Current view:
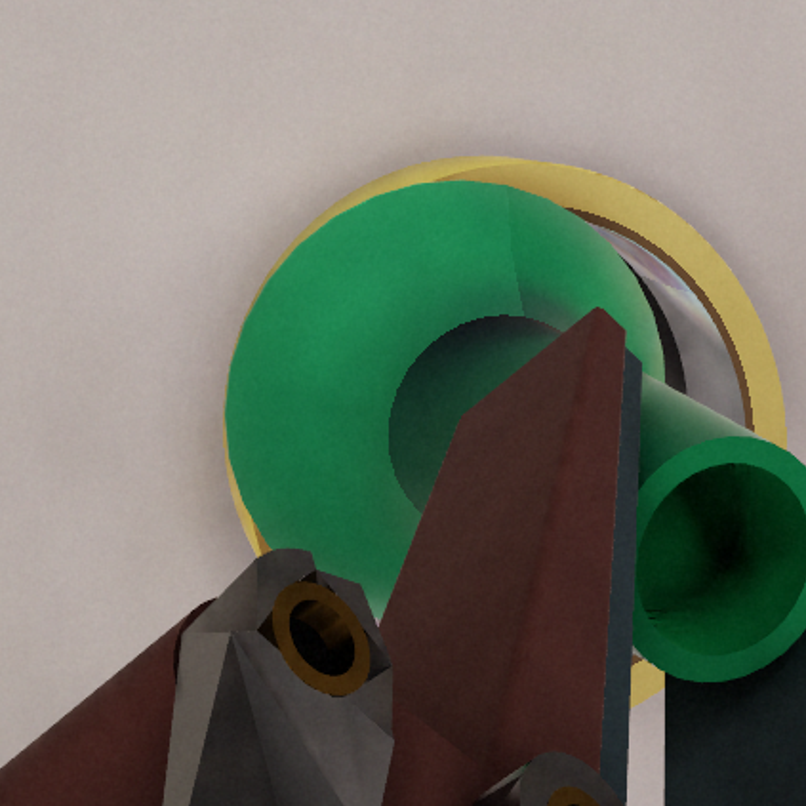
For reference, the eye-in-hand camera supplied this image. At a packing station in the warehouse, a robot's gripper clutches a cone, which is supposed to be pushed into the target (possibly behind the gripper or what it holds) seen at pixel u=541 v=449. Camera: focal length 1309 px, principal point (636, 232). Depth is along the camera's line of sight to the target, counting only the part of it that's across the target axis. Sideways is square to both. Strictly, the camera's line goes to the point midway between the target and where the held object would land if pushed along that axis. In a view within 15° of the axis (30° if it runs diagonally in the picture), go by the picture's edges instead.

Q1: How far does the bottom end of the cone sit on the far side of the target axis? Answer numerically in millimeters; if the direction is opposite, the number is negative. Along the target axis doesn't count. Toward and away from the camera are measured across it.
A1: -18.3

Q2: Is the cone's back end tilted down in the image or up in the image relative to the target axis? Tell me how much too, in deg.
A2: down, 3°

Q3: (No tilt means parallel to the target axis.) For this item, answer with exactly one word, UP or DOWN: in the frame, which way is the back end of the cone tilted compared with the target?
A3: DOWN
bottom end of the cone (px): (455, 400)
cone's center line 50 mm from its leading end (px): (561, 472)
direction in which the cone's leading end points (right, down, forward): [-0.39, -0.05, 0.92]
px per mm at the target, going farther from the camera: 5.7
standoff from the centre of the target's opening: 4.4 mm
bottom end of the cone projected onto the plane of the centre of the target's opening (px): (448, 397)
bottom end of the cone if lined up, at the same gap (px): (550, 453)
